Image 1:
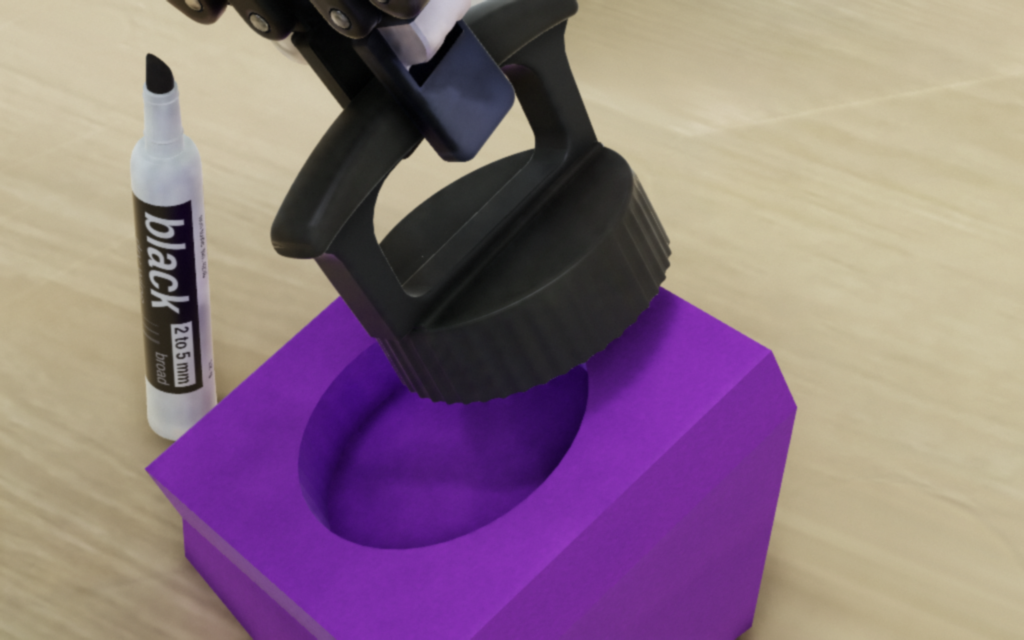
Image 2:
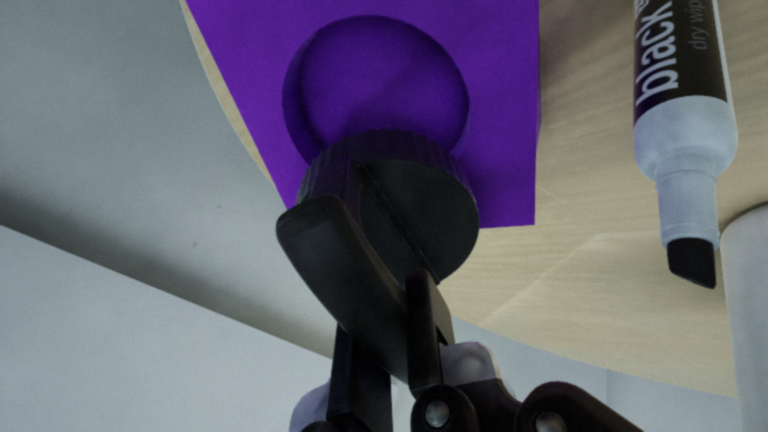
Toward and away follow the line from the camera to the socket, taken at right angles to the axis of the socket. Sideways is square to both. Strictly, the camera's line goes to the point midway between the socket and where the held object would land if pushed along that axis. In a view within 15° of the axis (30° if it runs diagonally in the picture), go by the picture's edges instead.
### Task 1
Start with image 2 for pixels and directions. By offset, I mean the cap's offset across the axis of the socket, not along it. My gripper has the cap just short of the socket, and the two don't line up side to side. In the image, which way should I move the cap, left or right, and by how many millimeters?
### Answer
Left, 15.1 mm
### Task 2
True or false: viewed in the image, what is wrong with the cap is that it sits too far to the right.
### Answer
True
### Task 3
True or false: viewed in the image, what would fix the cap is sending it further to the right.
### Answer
False
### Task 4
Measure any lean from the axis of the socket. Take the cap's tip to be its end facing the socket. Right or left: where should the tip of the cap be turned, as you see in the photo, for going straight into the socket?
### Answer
right
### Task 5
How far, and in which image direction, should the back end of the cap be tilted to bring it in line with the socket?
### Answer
12° to the left
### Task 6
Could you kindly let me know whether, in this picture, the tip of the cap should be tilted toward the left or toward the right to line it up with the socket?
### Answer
The tip should be tilted toward the right.
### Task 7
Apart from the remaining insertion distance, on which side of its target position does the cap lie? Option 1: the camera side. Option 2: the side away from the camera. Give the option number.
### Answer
2
